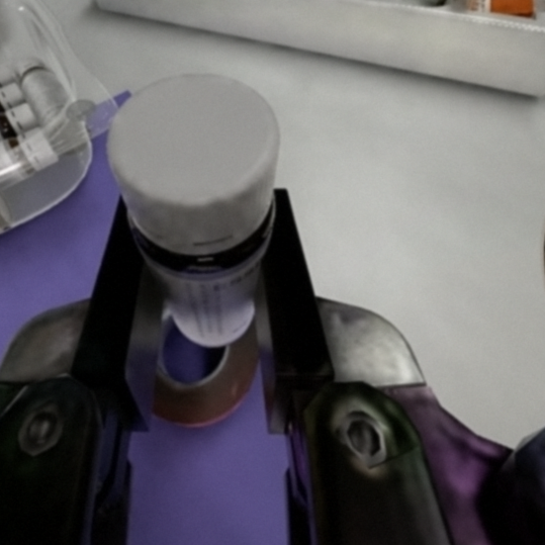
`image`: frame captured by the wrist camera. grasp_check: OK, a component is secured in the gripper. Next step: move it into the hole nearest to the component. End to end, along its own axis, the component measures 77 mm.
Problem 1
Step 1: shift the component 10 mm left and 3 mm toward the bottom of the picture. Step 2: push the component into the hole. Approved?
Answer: Yes. It's already straight, so go ahead.

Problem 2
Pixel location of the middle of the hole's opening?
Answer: (189,340)

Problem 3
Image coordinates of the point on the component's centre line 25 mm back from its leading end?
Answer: (209,276)

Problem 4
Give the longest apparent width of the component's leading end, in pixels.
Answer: 81 px

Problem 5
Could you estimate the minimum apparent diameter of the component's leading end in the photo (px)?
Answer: 79 px

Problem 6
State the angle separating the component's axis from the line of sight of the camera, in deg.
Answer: 15 deg

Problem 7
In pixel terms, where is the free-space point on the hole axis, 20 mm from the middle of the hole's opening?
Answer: (184,328)

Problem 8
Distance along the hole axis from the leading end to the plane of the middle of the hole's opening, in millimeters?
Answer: Unclear when looking along the axis: roughly 23 to 39 mm. A look from the side would help.

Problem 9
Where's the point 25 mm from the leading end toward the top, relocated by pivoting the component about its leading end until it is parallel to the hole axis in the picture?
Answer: (209,276)

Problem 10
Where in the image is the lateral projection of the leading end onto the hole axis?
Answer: (179,317)

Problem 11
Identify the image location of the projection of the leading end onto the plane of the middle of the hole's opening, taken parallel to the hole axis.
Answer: (216,331)
